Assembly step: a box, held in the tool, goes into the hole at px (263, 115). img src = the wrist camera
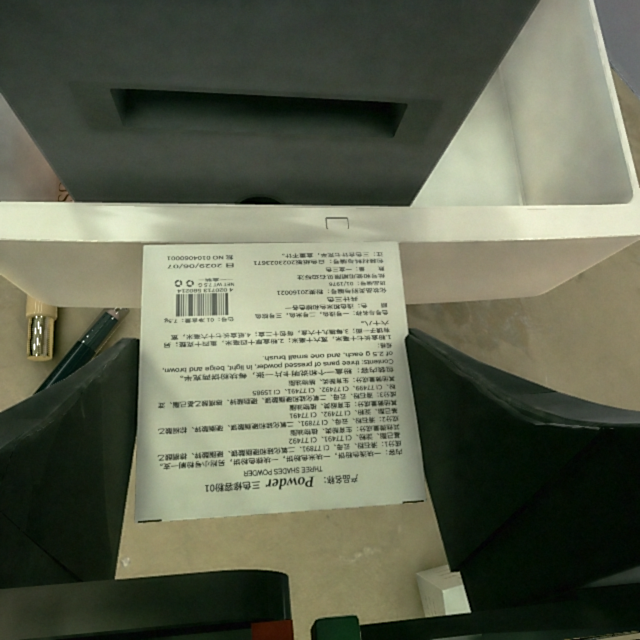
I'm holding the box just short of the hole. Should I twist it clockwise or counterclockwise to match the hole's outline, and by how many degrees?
Clockwise, 2 degrees.
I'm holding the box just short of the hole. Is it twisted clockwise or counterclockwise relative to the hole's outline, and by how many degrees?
Counterclockwise, 2 degrees.
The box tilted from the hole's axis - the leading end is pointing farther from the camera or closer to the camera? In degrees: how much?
Farther, 1°
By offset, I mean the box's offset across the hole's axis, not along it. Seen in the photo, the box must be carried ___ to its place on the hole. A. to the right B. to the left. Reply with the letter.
B
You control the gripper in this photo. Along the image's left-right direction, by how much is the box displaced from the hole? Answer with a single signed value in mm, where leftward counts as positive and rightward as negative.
-2 mm
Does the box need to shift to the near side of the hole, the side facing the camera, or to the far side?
near
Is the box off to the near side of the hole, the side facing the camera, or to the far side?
far
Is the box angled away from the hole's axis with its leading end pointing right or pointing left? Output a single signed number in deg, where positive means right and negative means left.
-1
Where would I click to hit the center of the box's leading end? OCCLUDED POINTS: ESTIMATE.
(273, 251)
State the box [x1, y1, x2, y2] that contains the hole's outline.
[108, 87, 409, 138]
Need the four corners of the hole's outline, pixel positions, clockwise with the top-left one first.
(108, 87), (409, 102), (393, 138), (123, 126)
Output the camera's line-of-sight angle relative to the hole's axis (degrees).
53°
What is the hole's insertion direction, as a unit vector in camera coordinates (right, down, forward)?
[-0.04, -0.97, 0.26]
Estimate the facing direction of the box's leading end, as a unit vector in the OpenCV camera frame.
[-0.06, -0.96, 0.27]
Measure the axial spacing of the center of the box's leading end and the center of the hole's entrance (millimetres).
29 mm
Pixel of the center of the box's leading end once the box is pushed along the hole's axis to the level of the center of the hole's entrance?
(272, 170)
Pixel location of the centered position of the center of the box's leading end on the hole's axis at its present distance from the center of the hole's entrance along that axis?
(265, 209)
